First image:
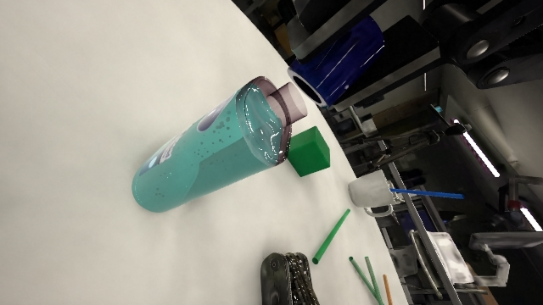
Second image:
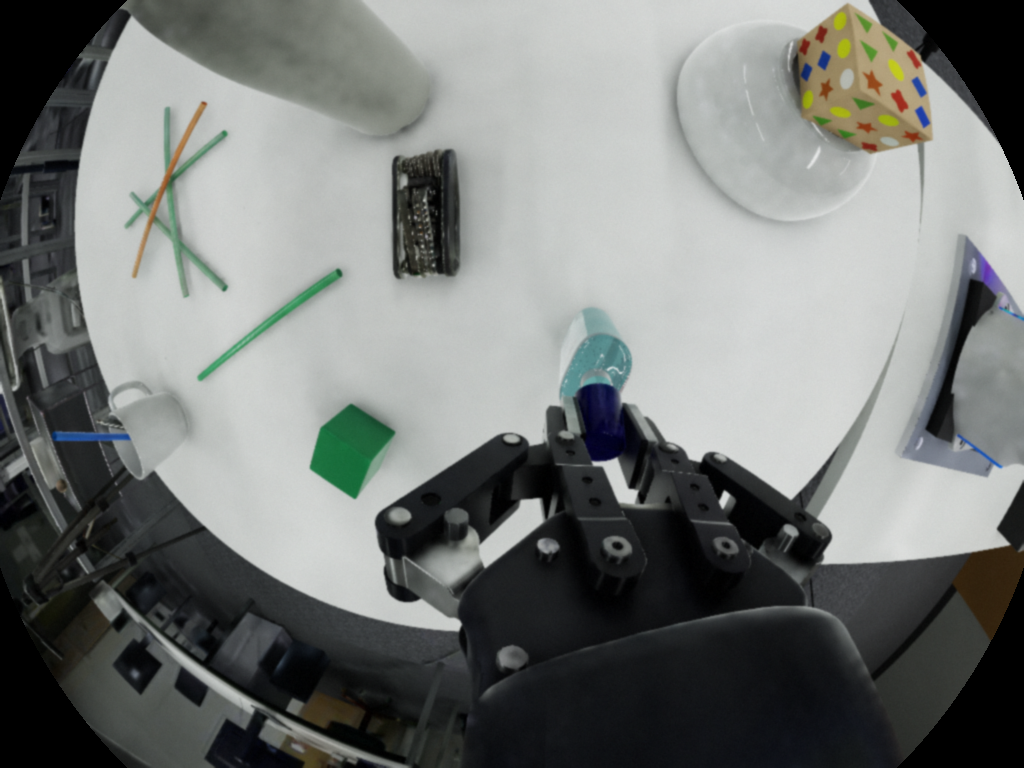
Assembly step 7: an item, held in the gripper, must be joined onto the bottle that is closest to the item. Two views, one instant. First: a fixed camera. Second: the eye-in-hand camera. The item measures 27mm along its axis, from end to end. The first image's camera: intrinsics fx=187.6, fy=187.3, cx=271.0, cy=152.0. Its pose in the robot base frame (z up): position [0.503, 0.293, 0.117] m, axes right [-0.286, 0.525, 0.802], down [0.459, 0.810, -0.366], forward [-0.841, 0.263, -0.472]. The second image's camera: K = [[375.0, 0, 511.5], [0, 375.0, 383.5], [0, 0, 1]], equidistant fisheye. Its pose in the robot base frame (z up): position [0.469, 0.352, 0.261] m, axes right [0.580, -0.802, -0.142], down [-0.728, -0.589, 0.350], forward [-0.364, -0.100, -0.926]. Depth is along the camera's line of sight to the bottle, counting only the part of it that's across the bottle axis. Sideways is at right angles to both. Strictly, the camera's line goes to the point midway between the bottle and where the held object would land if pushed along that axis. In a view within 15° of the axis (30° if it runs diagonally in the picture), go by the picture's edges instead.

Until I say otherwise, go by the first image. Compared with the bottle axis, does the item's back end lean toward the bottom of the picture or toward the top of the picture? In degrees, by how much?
18° up

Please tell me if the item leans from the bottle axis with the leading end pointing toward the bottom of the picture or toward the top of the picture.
down

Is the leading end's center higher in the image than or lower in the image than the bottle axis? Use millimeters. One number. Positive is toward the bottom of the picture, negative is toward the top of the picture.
-1.4

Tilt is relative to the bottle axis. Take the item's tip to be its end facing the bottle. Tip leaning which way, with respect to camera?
Toward the camera.

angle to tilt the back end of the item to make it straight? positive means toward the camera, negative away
+22°

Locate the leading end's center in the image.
(307,90)

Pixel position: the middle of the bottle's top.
(277,111)

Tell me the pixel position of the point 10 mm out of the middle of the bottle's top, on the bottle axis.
(297,99)

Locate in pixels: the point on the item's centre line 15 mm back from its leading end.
(334,59)

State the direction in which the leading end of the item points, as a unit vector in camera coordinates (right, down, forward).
[-0.67, 0.72, 0.17]

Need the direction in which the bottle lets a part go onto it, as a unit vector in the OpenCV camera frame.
[-0.80, 0.37, 0.47]

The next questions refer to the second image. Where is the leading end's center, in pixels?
(597,398)

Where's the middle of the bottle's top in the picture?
(595,383)

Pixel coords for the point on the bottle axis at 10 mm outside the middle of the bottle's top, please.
(596,390)

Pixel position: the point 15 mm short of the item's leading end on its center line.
(598,425)

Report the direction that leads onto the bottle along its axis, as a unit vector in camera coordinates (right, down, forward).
[0.14, -0.35, 0.93]

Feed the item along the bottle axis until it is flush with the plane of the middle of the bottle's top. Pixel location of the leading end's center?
(595,387)

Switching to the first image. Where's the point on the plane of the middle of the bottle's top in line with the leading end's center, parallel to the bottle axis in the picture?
(276,108)
